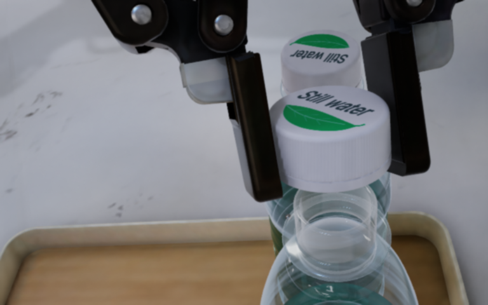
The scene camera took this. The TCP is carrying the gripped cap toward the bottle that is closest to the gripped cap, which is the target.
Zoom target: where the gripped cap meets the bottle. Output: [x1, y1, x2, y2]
[218, 35, 488, 305]
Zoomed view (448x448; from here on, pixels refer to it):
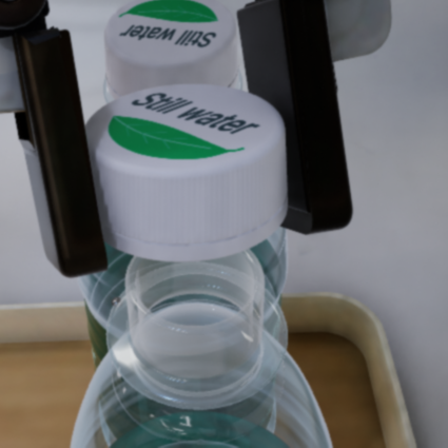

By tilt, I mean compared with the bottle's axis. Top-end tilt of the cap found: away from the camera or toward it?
The top end is tilted 14.1° away from the camera.

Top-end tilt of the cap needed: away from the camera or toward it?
The top end needs tilting 14.1° toward the camera.

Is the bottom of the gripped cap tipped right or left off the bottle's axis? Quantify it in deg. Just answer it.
0.6° right

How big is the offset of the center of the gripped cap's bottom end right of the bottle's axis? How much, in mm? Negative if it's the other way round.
-1

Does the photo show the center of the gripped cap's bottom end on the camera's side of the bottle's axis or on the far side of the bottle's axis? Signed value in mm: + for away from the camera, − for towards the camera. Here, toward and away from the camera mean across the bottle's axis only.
-4

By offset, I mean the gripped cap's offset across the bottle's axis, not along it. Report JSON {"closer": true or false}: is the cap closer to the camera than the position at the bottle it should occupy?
{"closer": true}
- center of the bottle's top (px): x=194, y=277
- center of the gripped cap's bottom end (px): x=185, y=206
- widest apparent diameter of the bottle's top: 141 px
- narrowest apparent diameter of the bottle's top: 106 px
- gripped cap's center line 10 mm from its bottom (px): x=182, y=153
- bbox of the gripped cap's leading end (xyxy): [86, 158, 287, 263]
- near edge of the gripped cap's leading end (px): x=186, y=263
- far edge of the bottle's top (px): x=192, y=226
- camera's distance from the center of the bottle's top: 18.1 cm
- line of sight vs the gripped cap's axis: 58.7°
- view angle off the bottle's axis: 40.5°
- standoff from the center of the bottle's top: 22 mm
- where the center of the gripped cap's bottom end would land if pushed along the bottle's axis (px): x=188, y=293
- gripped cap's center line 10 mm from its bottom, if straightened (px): x=183, y=162
